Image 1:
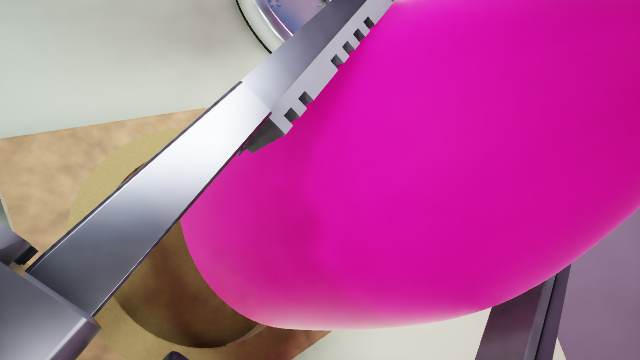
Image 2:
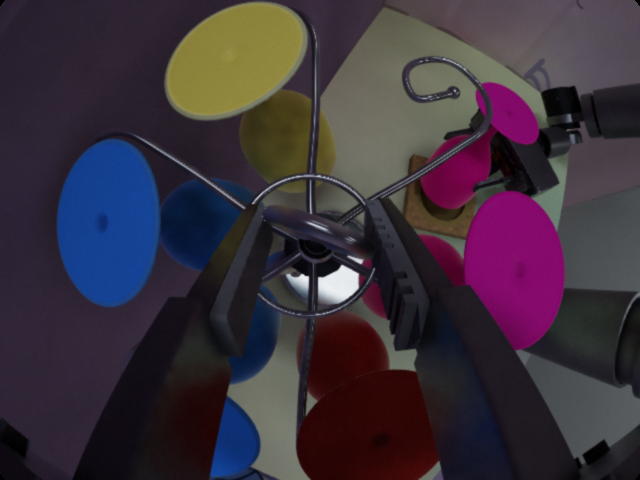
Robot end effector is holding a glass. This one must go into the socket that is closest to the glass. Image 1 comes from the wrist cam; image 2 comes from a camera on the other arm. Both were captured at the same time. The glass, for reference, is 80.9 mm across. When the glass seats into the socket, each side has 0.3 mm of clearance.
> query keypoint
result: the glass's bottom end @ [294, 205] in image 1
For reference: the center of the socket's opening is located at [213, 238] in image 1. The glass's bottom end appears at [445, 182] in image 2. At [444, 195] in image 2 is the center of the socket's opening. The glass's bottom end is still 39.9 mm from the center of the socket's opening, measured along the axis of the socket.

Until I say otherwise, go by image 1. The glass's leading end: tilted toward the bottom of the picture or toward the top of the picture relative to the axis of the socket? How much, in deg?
up, 7°
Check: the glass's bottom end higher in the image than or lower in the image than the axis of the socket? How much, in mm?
higher, 3.4 mm
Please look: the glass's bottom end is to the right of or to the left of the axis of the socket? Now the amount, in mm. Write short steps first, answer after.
Leading end at [294, 205], socket at [213, 238]
Gap along the axis ≈ 39.9 mm
Pushed straight in, it lands at [249, 237]
Its miss has a component of 35.9 px to the right
Scale that way ≈ 2.33 px/mm
Offset = 35.9 / 2.33 = 15.4 mm
Final answer: right, 15.4 mm
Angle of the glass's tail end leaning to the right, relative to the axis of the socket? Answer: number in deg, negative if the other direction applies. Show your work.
Leading end at [294, 205]
50 mm back along its center line: [402, 165]
If it were straight, that would be at [388, 138]
The difference has a component of 13.8 px to the right
At about 3.17 px/mm, that's 13.8 / 3.17 = 4.4 mm
Its tail end leans asin(4.4 / 50) = 5° that way, so its leading end points to the left
Final answer: 5
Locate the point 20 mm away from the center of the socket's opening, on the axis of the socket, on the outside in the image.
[231, 223]
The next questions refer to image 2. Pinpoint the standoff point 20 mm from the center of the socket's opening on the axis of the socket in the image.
[449, 192]
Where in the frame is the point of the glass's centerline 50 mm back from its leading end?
[461, 166]
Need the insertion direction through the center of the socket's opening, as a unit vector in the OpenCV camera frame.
[0.03, 0.09, 1.00]
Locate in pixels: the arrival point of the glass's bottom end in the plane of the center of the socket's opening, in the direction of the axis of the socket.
[435, 190]
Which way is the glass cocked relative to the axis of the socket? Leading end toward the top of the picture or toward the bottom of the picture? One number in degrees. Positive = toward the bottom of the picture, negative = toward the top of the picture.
9
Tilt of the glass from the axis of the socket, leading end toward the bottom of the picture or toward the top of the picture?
down
